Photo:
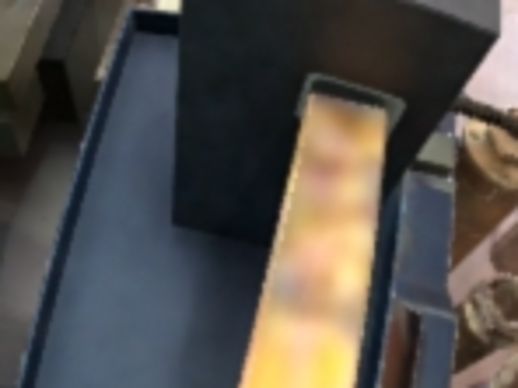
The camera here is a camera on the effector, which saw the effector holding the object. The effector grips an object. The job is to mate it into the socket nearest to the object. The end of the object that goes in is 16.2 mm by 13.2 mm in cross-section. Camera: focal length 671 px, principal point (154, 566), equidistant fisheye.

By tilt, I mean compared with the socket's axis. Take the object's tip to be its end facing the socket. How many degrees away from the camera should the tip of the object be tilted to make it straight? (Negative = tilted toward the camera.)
-8°
